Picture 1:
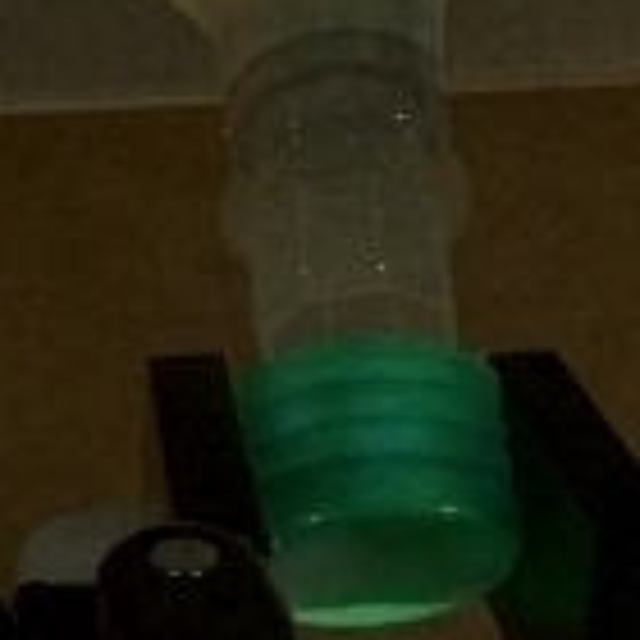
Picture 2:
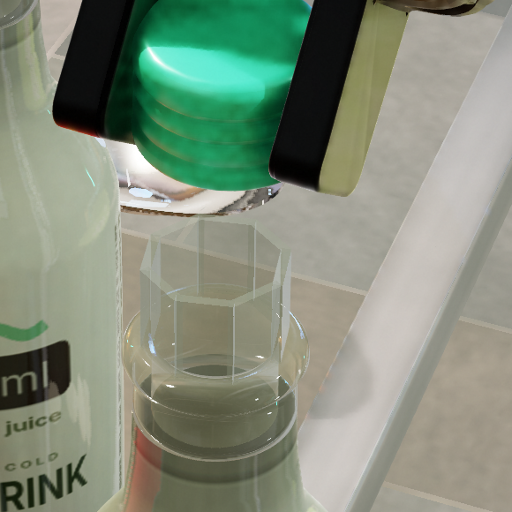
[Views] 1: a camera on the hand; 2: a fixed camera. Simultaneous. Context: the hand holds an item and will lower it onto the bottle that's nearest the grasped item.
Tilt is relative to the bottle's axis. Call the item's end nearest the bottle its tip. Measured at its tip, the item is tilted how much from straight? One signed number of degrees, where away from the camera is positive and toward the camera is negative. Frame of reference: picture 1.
-2°

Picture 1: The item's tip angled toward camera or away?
toward

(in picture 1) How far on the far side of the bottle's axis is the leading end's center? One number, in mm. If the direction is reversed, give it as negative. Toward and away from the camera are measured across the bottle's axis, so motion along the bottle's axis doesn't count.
-10.6

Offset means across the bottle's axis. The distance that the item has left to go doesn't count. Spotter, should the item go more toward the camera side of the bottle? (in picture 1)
No

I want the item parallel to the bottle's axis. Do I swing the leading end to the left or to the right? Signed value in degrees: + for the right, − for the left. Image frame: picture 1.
1
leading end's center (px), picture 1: [355, 403]
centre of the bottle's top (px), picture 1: [358, 341]
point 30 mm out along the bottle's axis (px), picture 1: [385, 623]
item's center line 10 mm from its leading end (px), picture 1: [367, 503]
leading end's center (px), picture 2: [228, 133]
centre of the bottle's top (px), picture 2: [215, 259]
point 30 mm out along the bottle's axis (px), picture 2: [217, 74]
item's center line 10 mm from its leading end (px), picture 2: [230, 73]
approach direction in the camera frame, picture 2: [0.03, 0.77, 0.64]
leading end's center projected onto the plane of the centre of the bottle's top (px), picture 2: [228, 211]
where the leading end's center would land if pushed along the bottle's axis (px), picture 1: [344, 283]

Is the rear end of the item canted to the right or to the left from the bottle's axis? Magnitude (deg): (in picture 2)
1 degree right

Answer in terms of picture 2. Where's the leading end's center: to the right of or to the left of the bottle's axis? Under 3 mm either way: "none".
none

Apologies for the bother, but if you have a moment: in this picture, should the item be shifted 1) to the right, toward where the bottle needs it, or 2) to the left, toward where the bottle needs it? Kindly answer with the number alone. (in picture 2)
2

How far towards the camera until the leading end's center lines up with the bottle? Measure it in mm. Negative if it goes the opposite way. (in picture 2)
10.5

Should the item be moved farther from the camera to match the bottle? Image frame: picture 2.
No
